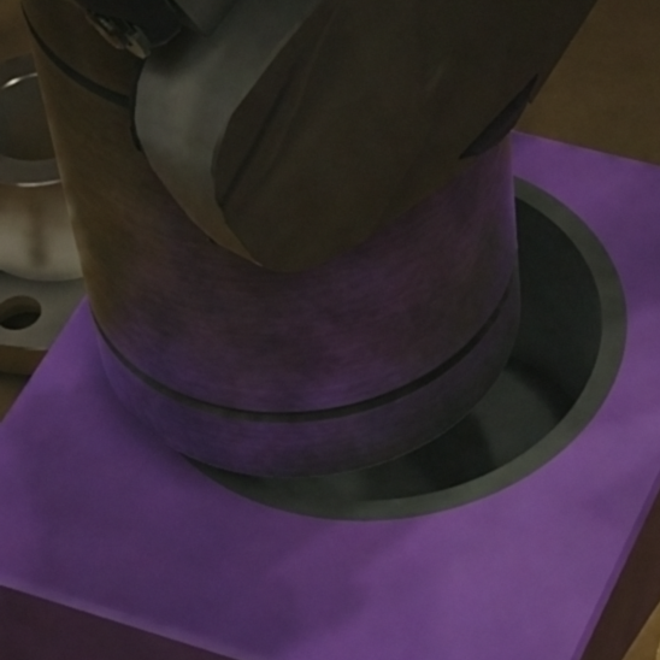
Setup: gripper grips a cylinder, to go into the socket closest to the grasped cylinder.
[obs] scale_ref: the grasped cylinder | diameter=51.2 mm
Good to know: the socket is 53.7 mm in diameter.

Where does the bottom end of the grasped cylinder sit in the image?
(309, 315)
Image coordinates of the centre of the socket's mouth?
(380, 326)
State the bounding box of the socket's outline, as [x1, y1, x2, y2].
[160, 170, 600, 499]
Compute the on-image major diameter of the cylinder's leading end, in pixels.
422 px
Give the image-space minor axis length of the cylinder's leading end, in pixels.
313 px
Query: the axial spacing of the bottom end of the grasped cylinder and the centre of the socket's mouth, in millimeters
2.2 mm
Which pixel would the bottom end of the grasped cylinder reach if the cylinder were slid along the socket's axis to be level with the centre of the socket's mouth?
(311, 327)
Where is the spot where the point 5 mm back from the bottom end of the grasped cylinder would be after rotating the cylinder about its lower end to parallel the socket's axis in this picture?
(305, 287)
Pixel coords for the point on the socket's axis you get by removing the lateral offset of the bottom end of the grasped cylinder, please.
(378, 314)
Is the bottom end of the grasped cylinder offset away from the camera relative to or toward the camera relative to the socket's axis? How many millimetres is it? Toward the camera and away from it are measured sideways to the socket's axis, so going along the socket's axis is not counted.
away, 1.5 mm
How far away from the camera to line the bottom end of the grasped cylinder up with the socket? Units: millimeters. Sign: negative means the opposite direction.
-1.5
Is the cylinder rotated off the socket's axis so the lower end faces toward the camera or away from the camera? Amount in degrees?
away, 0.7°
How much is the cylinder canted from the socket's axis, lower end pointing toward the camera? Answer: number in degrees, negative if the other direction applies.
-0.7
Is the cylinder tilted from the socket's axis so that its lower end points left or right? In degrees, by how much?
left, 0.4°
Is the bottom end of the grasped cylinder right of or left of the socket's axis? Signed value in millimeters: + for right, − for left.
-8.3
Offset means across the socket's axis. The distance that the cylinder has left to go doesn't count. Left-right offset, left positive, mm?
8.3 mm
